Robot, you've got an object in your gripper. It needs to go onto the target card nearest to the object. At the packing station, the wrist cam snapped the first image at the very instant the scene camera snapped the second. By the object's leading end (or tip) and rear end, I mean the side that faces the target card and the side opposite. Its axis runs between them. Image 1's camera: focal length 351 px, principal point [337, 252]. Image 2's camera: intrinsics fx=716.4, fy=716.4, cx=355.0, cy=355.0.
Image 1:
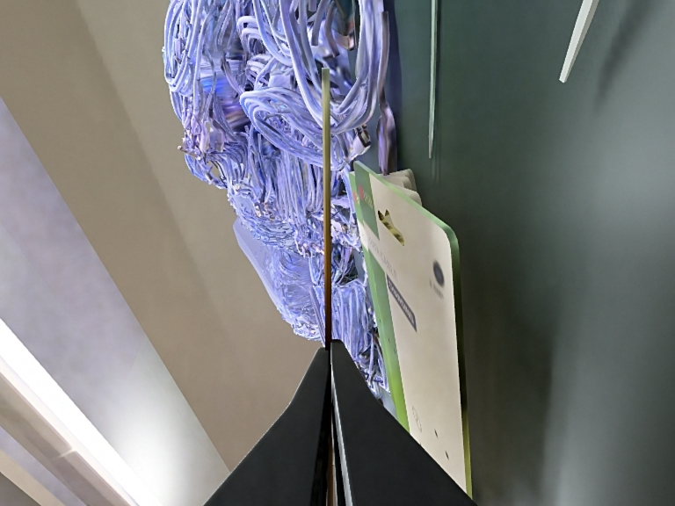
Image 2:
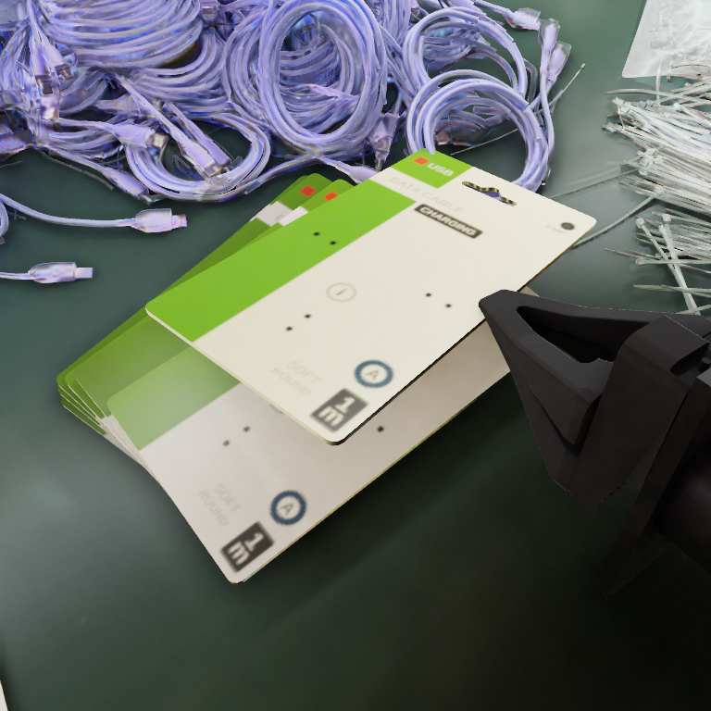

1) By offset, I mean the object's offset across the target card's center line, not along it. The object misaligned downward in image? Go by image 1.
No
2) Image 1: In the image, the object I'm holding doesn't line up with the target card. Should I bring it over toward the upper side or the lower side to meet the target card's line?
lower
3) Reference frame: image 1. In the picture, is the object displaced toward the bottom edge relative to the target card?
No
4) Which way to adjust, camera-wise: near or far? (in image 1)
Far.
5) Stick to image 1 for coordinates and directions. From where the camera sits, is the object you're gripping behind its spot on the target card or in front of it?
In front
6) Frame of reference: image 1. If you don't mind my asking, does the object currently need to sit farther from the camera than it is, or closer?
farther
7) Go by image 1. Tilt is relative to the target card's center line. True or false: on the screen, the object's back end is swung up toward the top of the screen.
True
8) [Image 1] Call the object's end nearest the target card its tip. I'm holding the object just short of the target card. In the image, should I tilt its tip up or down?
Up
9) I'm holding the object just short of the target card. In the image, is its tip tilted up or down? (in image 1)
Down
